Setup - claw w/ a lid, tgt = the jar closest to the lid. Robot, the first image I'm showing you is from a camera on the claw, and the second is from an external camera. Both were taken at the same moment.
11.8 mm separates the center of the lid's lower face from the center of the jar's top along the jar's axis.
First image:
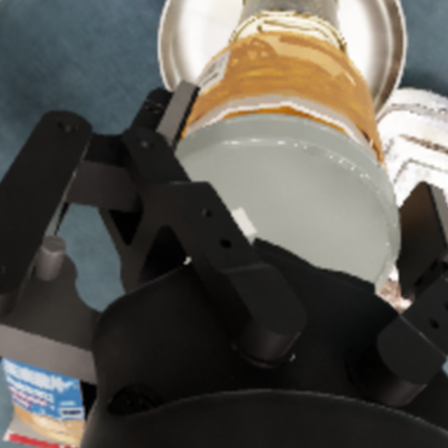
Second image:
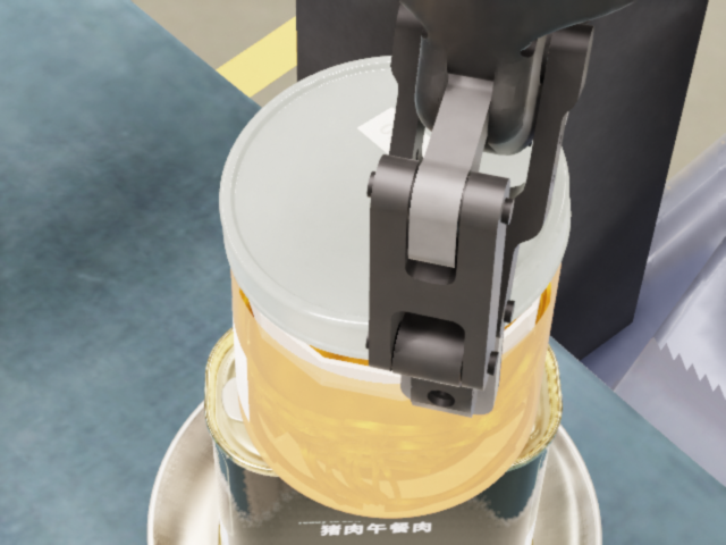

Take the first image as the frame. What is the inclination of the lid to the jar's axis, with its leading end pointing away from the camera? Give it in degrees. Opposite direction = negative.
-5.3
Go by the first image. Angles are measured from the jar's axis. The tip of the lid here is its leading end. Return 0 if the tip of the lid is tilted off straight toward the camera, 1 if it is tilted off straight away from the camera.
0
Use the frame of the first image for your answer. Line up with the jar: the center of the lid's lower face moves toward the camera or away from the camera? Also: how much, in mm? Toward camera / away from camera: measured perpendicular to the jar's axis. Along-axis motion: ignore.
toward, 0.1 mm
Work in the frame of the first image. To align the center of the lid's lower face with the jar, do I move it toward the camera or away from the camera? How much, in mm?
toward, 0.1 mm
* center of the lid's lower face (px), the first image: [269, 219]
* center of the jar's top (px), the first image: [272, 200]
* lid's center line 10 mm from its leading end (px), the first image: [267, 239]
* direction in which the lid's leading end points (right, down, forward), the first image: [0.14, -0.62, 0.77]
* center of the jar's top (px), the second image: [395, 246]
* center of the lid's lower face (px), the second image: [396, 216]
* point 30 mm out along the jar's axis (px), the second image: [399, 171]
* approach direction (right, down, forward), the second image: [-0.02, 0.59, 0.81]
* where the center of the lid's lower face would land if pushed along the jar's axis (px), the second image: [394, 245]
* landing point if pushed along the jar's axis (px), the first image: [271, 200]
